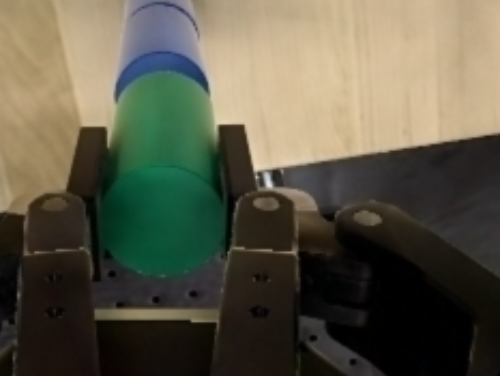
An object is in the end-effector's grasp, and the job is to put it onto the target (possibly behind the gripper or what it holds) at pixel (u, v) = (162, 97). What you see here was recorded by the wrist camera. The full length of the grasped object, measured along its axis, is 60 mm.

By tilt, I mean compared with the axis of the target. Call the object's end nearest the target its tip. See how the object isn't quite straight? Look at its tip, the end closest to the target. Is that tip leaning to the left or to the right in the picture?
Right

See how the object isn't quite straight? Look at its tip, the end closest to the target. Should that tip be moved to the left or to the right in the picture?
Left

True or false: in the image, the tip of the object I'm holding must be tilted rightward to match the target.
False

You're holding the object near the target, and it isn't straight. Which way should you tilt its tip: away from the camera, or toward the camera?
away

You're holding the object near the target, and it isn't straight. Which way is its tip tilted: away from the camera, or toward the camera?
toward

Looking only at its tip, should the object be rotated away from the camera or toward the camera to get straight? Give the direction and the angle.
Away from the camera, 2°

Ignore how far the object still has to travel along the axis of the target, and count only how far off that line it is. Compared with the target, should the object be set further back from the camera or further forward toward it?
Further forward

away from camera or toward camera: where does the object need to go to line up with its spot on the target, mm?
toward camera, 2 mm
